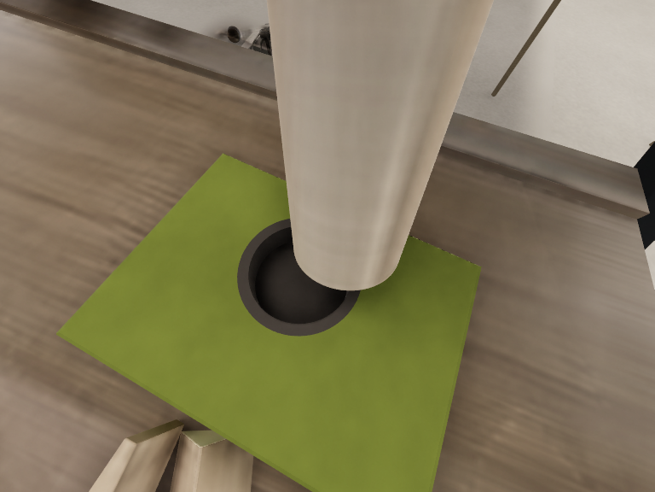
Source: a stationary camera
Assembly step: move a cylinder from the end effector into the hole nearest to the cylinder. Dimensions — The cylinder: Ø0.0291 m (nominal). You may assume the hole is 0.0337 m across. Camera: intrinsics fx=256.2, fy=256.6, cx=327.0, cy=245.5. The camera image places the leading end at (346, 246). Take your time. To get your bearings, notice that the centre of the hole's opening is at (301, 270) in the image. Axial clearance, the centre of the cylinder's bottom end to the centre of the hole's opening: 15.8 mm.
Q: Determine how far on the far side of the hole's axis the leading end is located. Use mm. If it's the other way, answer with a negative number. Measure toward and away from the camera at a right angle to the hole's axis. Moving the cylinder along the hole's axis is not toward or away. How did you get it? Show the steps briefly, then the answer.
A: Leading end at (346, 246), hole at (301, 270)
Gap along the axis ≈ 15.8 mm
Pushed straight in, it lands at (340, 266)
Its miss has a component of 8.9 px away from the camera
Scale that way ≈ 2.85 px/mm
Offset = 8.9 / 2.85 = 3.1 mm
Answer: 3.1
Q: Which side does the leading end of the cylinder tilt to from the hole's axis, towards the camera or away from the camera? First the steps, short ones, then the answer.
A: If it were straight, the cylinder would be seen about 27° from end-on
It's seen about 43° from end-on
Its top leans 43 - 27 = 16° away from the camera, so its leading end points towards the camera
Answer: towards
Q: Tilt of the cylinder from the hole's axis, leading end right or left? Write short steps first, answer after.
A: Leading end at (346, 246)
30 mm back along its center line: (358, 140)
If it were straight, that would be at (369, 171)
The difference has a component of 11.6 px left
At about 5.49 px/mm, that's 11.6 / 5.49 = 2.1 mm
Its top leans asin(2.1 / 30) = 4° that way, so its leading end points right
Answer: right
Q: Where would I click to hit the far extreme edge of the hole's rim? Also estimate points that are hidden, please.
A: (308, 226)
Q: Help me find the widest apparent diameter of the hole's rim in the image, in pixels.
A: 104 px
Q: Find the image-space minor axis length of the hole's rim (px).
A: 97 px
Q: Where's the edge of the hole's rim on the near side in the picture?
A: (292, 323)
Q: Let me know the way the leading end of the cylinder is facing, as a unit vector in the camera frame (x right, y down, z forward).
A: [-0.02, 0.68, 0.74]
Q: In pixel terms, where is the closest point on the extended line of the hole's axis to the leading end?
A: (299, 250)
